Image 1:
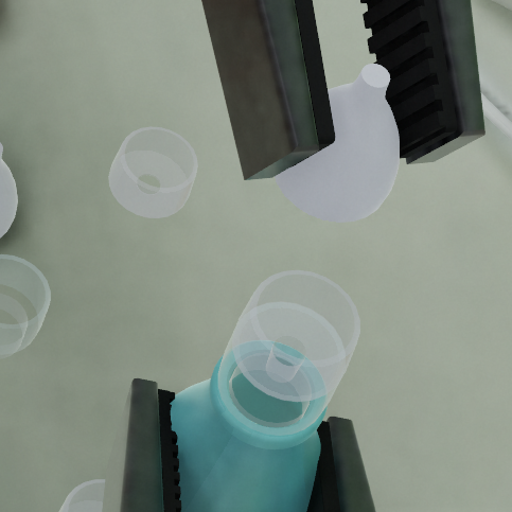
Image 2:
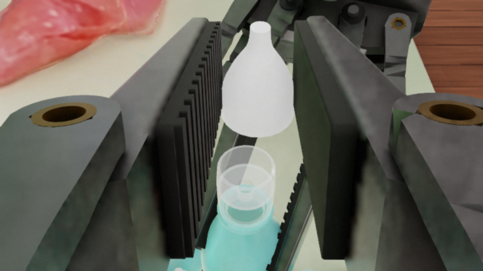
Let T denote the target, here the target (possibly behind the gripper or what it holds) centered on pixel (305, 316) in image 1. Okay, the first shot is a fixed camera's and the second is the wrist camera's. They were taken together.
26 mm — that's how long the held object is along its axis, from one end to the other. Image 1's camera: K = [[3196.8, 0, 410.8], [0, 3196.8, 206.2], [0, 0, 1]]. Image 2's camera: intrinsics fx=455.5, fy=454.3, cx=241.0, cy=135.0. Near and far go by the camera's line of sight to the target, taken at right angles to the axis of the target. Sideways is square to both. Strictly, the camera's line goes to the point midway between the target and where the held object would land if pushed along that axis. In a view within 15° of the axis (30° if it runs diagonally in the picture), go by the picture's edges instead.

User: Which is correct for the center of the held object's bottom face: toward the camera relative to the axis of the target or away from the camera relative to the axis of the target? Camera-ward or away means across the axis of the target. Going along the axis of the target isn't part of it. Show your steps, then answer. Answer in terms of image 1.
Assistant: Image 1: lower end at x=330, y=172, target at x=305, y=316
Image 2: lower end at x=257, y=110, target at x=246, y=166
Let g be the gap along the axis, d the offset away from image 1's camera, and s the offset to the right in image 1
s ≈ -6.9 mm
In image 1 it looks 22.4 mm out along the axis: 0.59 g + 0.81 d + 0.01 s = 22.4
In image 2 it looks 14.8 mm out along the axis: 0.63 g - 0.6 d + 0.5 s = 14.8
Solving: g = 32.7 mm, d = 3.9 mm
Answer: away
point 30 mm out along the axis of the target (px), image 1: x=356, y=217
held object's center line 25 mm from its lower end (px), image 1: x=373, y=79
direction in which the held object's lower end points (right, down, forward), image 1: [-0.28, 0.56, 0.78]
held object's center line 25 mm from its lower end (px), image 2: x=260, y=30
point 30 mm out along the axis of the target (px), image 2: x=246, y=99
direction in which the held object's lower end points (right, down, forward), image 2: [0.00, 0.67, 0.74]
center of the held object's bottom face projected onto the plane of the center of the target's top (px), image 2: x=254, y=184
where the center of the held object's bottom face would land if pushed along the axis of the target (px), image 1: x=277, y=282
